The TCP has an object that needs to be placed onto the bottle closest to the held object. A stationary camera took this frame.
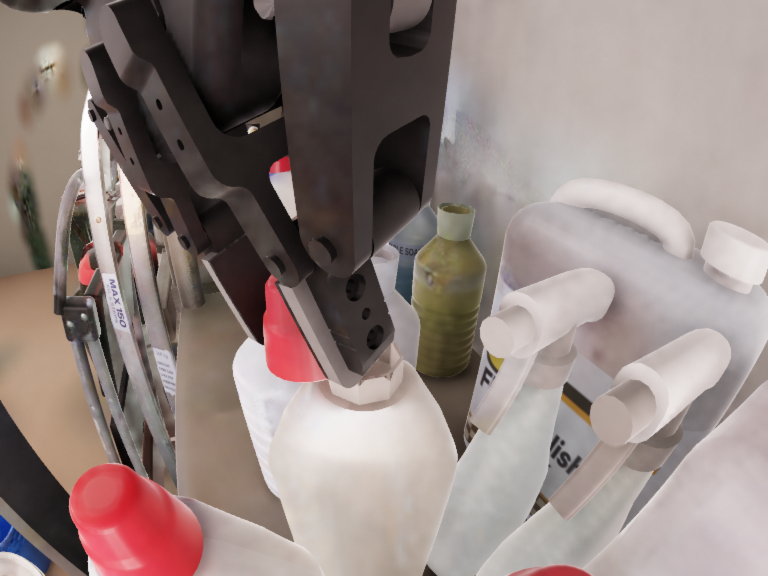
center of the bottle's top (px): (364, 353)
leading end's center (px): (318, 350)
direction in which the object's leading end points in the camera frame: [0.14, 0.89, 0.43]
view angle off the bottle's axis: 51°
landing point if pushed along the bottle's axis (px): (320, 373)
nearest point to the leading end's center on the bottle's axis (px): (364, 331)
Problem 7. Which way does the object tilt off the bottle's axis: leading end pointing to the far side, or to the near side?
near side
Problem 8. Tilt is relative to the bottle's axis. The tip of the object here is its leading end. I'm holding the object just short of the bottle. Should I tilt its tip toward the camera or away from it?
Away from the camera.
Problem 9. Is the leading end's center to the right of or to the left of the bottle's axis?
left
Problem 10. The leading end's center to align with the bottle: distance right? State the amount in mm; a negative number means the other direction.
+15.5
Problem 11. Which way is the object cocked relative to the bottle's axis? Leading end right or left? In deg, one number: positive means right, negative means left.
+10
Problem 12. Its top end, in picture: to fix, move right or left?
right
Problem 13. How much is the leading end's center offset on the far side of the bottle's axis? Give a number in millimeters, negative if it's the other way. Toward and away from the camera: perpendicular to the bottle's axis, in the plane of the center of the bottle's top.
-9.6
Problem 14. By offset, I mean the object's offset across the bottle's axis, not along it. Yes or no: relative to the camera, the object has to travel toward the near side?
No
